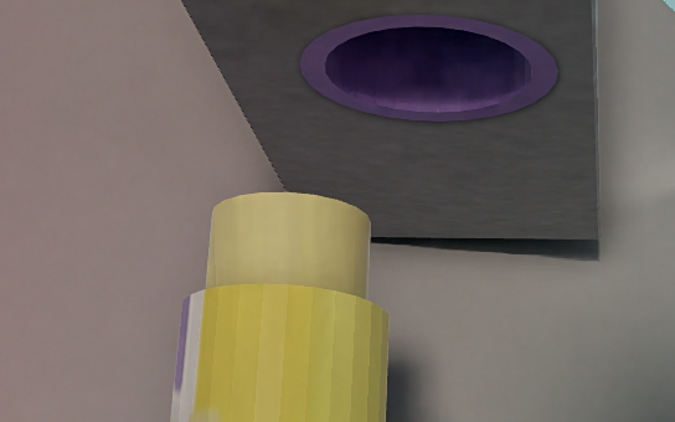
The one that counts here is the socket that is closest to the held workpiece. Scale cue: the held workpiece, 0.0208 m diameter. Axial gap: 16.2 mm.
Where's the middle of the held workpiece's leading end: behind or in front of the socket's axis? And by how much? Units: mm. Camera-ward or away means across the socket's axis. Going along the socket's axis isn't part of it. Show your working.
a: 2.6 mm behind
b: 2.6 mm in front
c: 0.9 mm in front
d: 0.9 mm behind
Leading end at x=291, y=218, socket at x=427, y=72
Gap along the axis ≈ 16.2 mm
Pushed straight in, it lands at x=302, y=74
Its miss has a component of 9.9 px away from the viewer
Scale that way ≈ 3.86 px/mm
Offset = 9.9 / 3.86 = 2.6 mm
=> a

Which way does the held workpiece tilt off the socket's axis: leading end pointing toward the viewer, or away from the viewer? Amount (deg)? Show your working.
If it were straight, the held workpiece would be seen about 72° from end-on
It's seen about 71° from end-on
Its back end leans 72 - 71 = 1° toward the viewer, so its leading end points away from the viewer
=> away, 1°

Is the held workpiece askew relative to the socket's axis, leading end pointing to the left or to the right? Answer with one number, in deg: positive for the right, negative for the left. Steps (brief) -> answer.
Leading end at x=291, y=218
10 mm back along its center line: x=284, y=314
If it were straight, that would be at x=283, y=314
The difference has a component of 1.0 px to the right
At about 10.04 px/mm, that's 1.0 / 10.04 = 0.1 mm
Its back end leans asin(0.1 / 10) = 1° that way, so its leading end points to the left
=> -1
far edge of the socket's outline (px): x=421, y=111
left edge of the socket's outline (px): x=324, y=66
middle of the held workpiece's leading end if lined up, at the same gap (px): x=422, y=218
